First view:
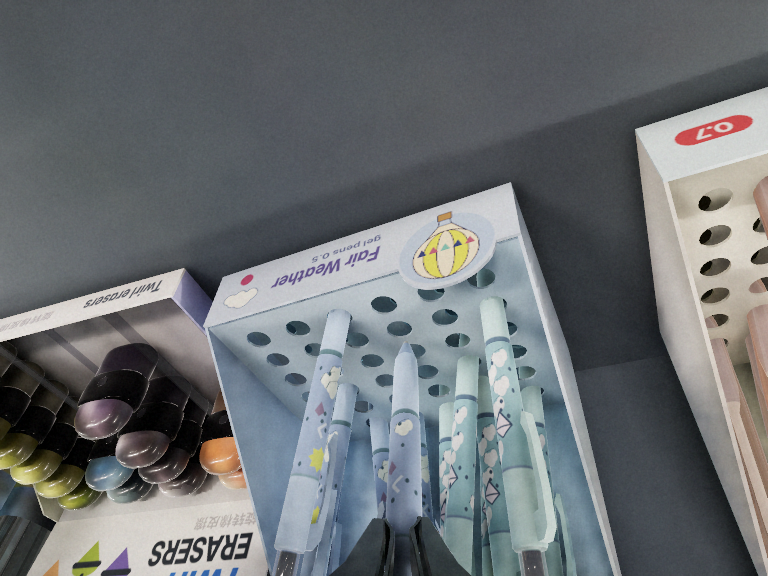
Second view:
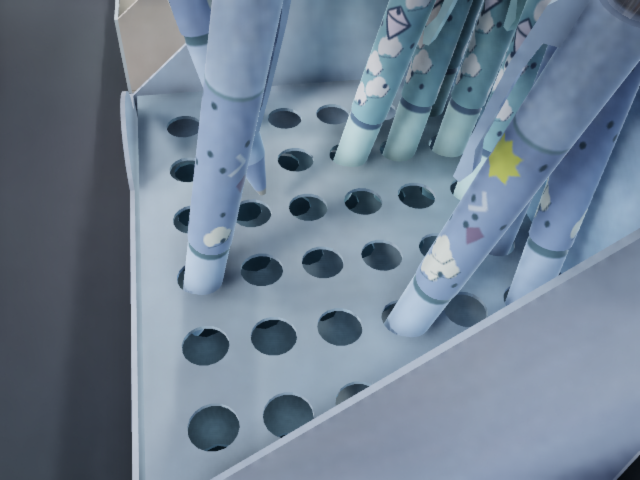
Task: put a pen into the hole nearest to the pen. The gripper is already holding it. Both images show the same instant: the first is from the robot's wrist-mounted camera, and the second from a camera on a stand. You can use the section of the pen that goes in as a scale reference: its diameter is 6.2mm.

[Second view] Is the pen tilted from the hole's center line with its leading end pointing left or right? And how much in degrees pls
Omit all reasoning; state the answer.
15 deg right
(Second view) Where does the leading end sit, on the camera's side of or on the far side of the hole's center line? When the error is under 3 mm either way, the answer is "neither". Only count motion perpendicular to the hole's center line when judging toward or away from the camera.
neither
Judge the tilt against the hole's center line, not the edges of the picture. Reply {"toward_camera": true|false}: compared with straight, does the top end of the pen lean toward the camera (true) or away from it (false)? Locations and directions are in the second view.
{"toward_camera": false}
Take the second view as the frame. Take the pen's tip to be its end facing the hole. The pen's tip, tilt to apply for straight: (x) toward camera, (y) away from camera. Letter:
y
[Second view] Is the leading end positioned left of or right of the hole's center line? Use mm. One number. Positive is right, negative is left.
3.4
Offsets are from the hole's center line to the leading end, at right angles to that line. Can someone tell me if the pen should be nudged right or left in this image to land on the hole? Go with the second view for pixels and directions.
It should be nudged left.
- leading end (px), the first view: (406,343)
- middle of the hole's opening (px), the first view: (399,329)
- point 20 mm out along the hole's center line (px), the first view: (398,364)
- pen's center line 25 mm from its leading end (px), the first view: (405,377)
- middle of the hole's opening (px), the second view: (251,213)
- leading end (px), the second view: (262,193)
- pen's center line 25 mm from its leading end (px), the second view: (236,121)
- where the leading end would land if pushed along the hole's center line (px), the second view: (262,207)
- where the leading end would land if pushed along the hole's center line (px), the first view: (406,333)
